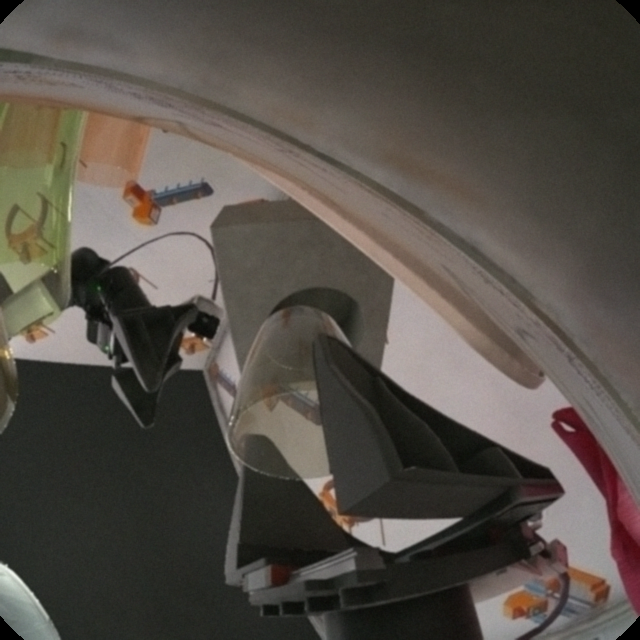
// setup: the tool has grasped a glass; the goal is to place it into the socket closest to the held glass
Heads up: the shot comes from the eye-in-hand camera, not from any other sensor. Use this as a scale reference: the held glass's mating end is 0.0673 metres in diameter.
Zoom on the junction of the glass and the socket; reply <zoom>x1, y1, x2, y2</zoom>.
<zoom>140, 240, 400, 500</zoom>
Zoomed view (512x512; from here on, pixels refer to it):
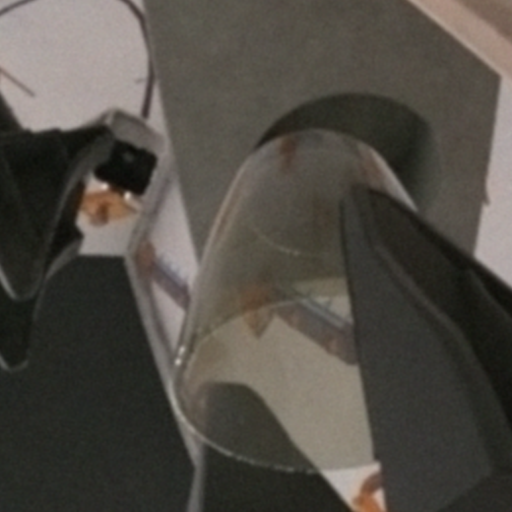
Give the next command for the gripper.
Swing the glass's tail end 3 degrees away from the viewer, pivoting on its leading end. Shift the glass 12 mm to the right and 4 mm away from the viewer. Then guide it straight in.
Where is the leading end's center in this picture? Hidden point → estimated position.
x=314, y=200
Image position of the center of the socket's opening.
x=346, y=180
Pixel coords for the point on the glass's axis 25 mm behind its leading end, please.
x=317, y=249
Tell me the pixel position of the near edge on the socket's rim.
x=334, y=94
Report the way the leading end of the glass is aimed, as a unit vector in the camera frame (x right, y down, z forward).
[-0.09, -0.54, 0.84]
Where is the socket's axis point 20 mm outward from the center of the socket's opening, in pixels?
x=354, y=217
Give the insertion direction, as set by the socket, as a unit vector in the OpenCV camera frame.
[-0.13, -0.57, 0.81]
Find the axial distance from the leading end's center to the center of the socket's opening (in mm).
13
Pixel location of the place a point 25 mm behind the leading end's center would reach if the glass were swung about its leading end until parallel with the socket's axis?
x=320, y=252
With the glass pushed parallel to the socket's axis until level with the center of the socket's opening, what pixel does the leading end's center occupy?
x=311, y=176
